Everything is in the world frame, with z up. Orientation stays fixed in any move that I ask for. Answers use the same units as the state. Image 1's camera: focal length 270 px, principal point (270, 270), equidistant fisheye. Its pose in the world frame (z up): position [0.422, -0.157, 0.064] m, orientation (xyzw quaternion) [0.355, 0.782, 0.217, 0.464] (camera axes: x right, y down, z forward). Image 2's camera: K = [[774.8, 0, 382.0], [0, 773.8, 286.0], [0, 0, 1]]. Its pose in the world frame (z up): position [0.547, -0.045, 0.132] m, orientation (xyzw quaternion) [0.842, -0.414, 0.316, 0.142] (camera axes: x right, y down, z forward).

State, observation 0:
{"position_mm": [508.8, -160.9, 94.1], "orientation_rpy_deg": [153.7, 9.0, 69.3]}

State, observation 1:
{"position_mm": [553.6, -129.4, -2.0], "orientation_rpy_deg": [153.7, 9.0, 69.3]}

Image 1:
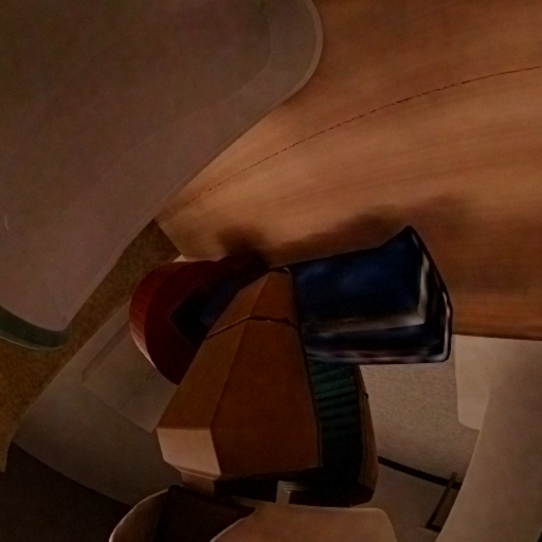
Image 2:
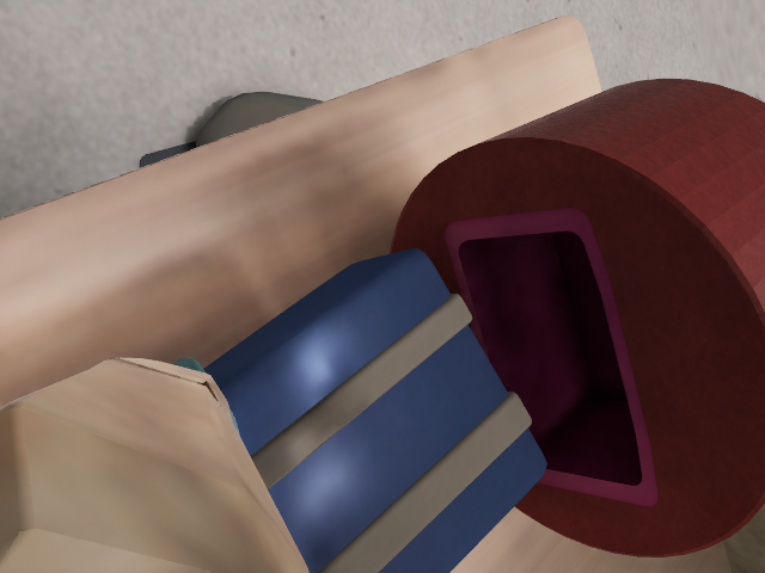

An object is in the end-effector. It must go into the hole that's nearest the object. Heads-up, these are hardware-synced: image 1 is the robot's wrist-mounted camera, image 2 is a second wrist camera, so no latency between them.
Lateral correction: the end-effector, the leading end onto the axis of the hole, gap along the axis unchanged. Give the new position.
[550.2, -135.3, 11.3]
